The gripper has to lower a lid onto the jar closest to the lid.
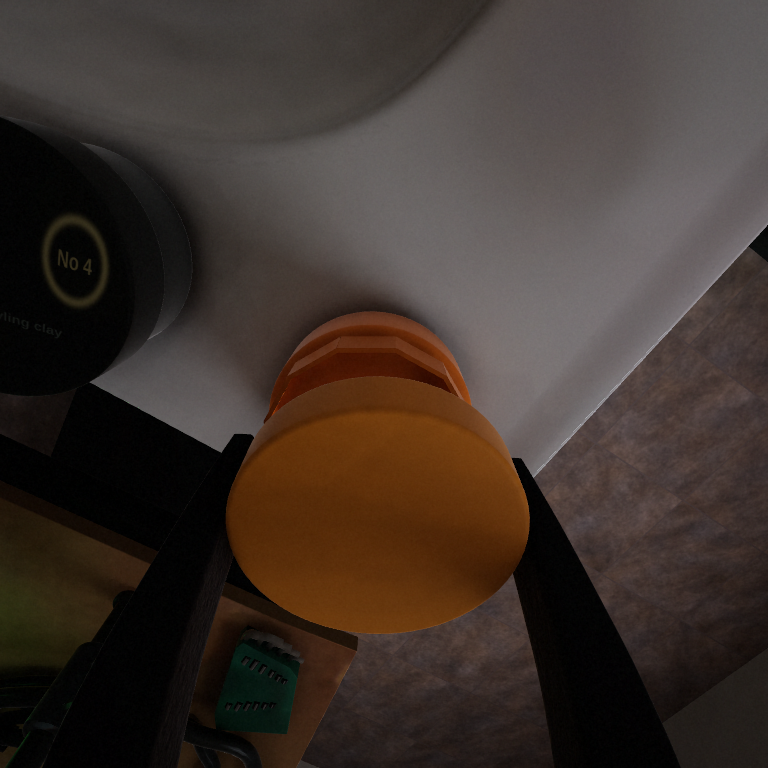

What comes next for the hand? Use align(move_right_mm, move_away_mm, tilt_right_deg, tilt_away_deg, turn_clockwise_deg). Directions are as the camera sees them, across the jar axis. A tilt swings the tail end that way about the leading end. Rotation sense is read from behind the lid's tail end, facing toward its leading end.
align(-4.2, -2.5, -1, -5, 0)
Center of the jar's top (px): (368, 446)
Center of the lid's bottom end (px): (378, 494)
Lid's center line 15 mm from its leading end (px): (377, 536)
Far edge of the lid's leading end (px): (369, 586)
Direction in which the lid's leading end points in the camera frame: [0.01, -0.46, 0.89]
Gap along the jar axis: 21.4 mm
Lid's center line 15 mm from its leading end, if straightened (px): (376, 531)
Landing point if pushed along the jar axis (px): (380, 454)
